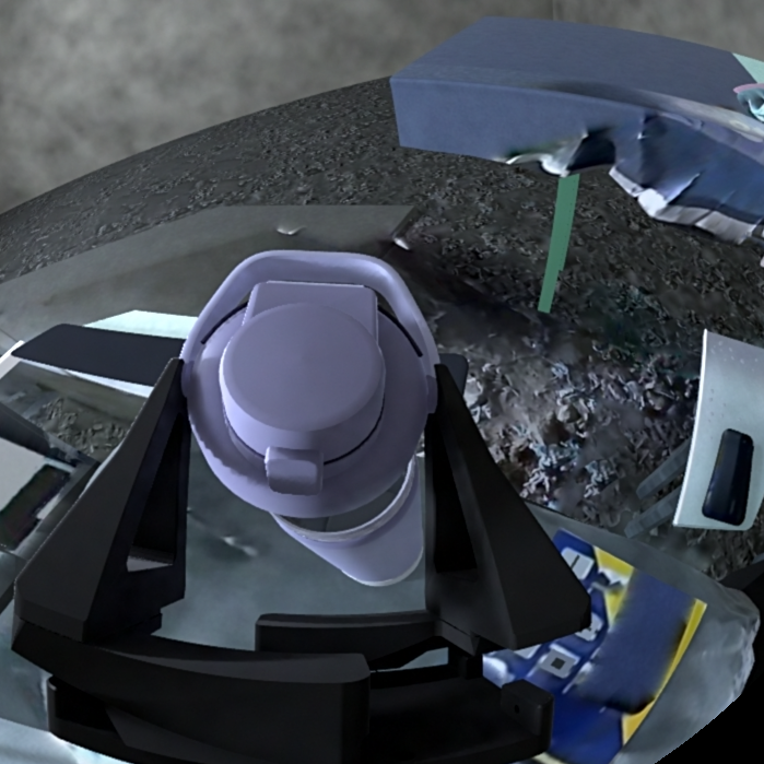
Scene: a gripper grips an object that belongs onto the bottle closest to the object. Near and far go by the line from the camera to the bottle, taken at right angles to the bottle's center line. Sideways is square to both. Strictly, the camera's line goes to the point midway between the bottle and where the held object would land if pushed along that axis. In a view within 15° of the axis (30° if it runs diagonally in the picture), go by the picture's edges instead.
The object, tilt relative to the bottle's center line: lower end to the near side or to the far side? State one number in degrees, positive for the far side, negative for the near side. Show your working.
Lower end at [308, 412]
30 mm back along its center line: [307, 357]
If it were straight, that would be at [281, 358]
The difference has a component of 8.0 px to the near side
At about 2.96 px/mm, that's 8.0 / 2.96 = 2.7 mm
Its tail end leans asin(2.7 / 30) = 5° that way, so its lower end points to the far side
So: 5
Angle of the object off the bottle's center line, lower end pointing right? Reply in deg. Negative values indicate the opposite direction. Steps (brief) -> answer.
Lower end at [308, 412]
30 mm back along its center line: [307, 357]
If it were straight, that would be at [281, 358]
The difference has a component of 23.2 px right
At about 3.82 px/mm, that's 23.2 / 3.82 = 6.1 mm
Its tail end leans asin(6.1 / 30) = 12° that way, so its lower end points left
So: -12
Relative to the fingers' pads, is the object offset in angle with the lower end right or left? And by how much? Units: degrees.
right, 1°
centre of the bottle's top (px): [330, 458]
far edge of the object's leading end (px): [271, 334]
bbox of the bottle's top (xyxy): [253, 390, 414, 537]
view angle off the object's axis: 29°
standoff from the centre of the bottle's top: 39.6 mm
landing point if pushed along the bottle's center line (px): [332, 458]
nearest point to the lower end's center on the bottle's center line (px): [306, 412]
